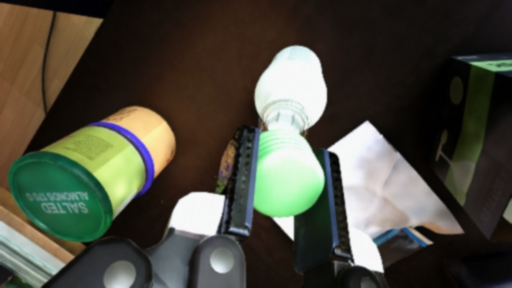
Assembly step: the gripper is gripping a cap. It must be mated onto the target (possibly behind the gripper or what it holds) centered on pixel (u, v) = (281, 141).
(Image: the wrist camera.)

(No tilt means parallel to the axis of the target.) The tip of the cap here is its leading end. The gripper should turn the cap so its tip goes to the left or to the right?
So the tip goes to the right.

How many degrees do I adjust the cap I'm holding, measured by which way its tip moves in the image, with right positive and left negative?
14.8°

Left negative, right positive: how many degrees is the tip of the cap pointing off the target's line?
-14.8°

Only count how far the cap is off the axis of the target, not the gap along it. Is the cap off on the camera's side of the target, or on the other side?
the camera's side

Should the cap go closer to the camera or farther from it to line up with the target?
Farther
